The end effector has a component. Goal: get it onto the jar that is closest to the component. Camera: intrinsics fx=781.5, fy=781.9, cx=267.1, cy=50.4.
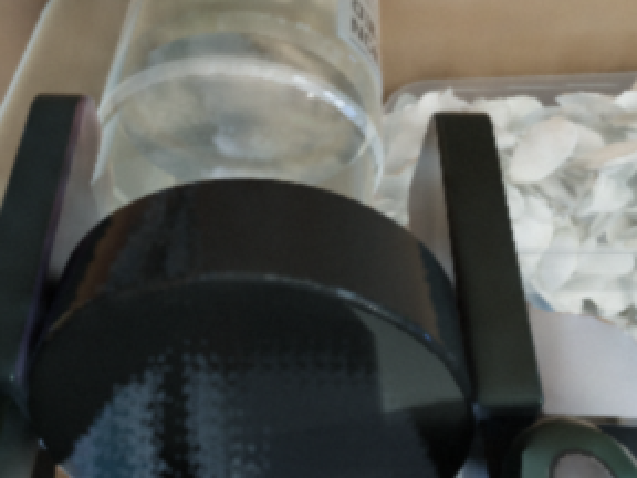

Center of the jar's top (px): (226, 239)
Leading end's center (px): (256, 327)
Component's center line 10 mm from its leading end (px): (249, 409)
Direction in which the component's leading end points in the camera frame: [0.06, -0.53, 0.84]
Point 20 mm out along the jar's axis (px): (204, 390)
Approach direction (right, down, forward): [0.09, -0.71, 0.70]
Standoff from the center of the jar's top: 16 mm
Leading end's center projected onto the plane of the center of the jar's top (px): (268, 208)

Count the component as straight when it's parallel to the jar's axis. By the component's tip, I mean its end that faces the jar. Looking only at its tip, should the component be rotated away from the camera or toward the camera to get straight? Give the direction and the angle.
Toward the camera, 12.8°

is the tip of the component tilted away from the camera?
yes

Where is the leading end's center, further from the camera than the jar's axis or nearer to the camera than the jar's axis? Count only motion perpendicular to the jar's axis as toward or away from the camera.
Nearer

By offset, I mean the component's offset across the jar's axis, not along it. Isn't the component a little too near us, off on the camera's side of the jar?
Yes
